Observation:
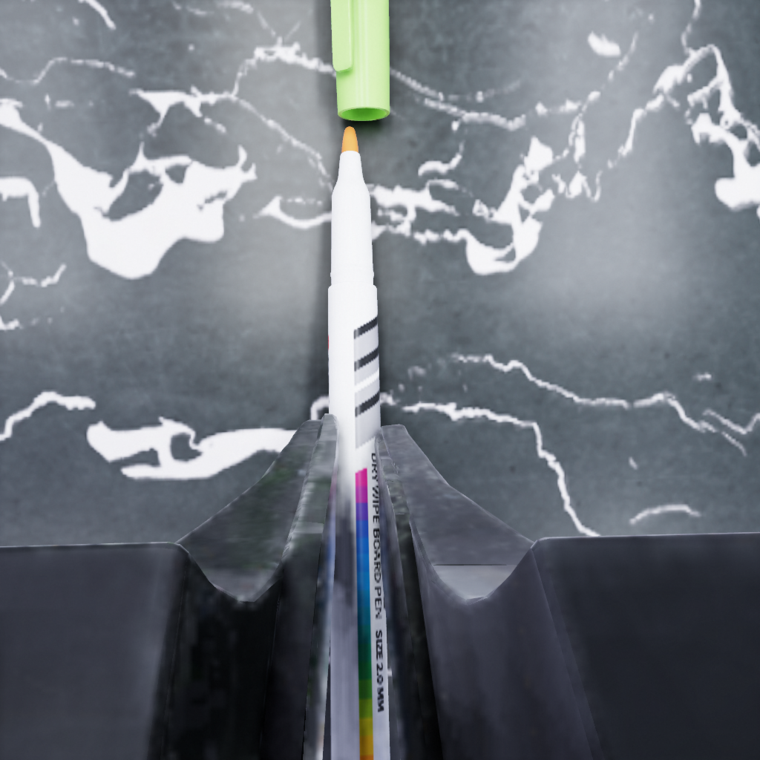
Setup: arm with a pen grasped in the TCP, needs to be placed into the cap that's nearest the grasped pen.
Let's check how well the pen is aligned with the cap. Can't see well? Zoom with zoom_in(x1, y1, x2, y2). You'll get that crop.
zoom_in(230, 70, 420, 260)
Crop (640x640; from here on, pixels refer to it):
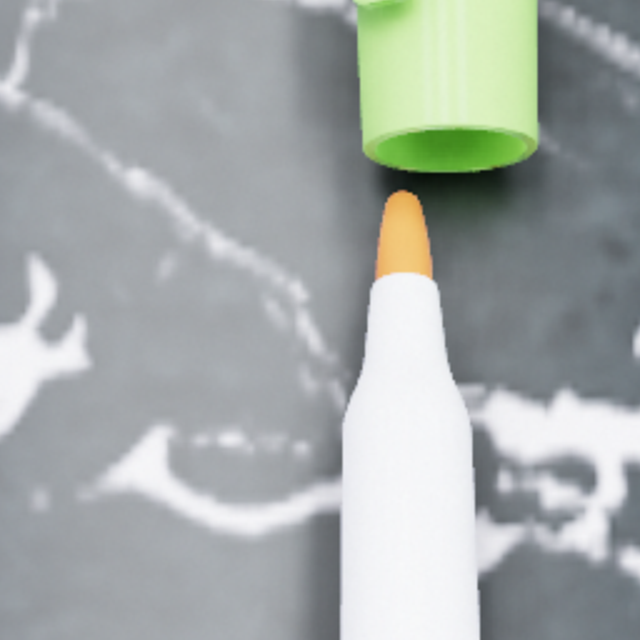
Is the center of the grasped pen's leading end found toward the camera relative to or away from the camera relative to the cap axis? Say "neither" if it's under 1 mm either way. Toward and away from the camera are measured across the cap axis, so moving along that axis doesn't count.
Away
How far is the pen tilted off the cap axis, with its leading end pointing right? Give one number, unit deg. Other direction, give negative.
0.5
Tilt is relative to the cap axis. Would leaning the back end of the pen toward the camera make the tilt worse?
Yes
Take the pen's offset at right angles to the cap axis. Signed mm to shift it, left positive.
-3.1 mm
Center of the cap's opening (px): (450,150)
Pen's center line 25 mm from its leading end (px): (409,567)
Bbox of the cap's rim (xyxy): [375, 128, 525, 170]
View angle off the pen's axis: 59.9°
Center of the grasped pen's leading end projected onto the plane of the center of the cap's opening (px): (402,164)
